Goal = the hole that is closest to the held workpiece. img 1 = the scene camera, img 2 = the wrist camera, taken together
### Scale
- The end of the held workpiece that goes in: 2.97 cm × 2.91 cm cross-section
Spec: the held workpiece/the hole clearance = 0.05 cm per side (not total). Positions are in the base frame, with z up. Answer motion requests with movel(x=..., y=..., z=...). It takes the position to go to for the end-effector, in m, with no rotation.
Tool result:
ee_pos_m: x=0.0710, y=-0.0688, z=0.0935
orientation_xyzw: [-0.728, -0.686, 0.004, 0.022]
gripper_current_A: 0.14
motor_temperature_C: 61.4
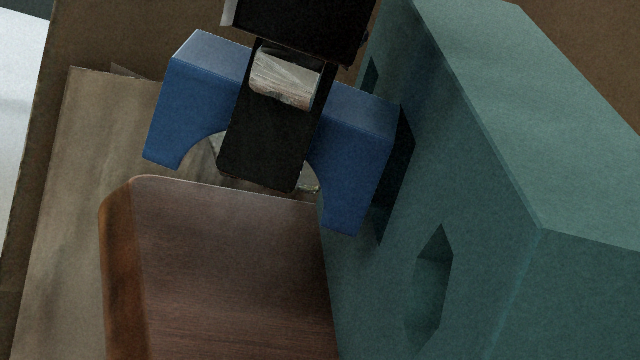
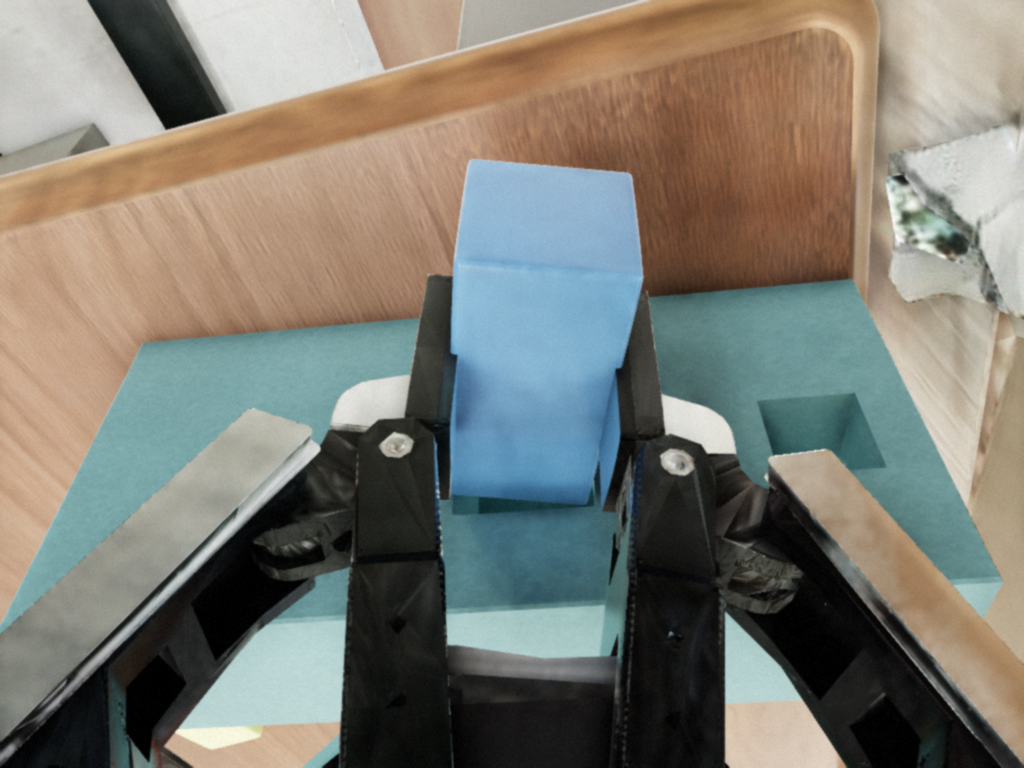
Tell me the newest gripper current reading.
0.14 A
